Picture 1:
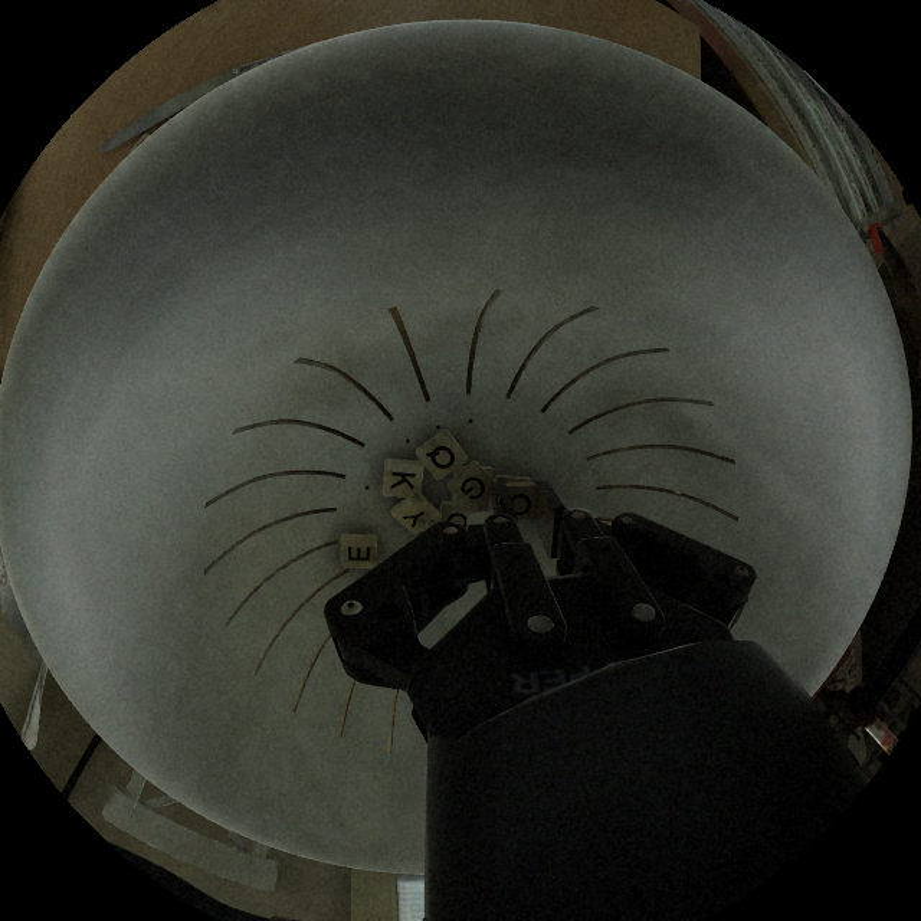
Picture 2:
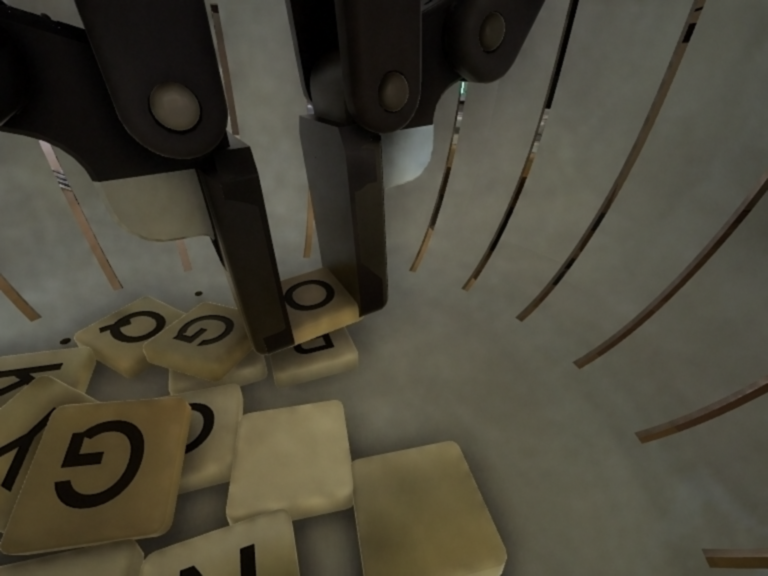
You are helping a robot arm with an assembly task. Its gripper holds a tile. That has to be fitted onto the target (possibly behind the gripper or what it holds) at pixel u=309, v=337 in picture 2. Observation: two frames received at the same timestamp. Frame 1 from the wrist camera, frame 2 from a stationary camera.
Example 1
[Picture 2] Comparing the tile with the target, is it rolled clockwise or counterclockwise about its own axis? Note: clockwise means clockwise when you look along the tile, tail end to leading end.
Counterclockwise
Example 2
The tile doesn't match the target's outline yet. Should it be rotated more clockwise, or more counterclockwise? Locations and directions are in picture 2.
It should be rotated more clockwise.
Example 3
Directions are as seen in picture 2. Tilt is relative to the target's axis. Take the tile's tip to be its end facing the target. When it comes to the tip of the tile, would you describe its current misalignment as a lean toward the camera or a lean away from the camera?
Away
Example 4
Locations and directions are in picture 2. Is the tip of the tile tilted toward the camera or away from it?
away
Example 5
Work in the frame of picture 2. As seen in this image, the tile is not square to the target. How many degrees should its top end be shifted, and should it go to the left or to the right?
4 degrees, to the right
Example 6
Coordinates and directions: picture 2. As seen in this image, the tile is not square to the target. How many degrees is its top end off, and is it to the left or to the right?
4 degrees, to the left
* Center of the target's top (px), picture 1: [511, 496]
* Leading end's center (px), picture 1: [517, 499]
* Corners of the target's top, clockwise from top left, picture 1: [496, 477], [532, 479], [526, 513], [490, 511]
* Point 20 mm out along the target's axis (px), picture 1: [521, 512]
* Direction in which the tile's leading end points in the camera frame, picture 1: [-0.02, -0.33, 0.94]
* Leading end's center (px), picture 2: [311, 310]
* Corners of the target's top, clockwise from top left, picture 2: [263, 323], [337, 308], [360, 353], [273, 375]
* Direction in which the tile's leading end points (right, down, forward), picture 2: [0.03, 0.82, 0.58]
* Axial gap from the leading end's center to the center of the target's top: 6.9 mm
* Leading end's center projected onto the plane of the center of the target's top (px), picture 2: [313, 334]
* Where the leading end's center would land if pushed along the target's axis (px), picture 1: [514, 494]
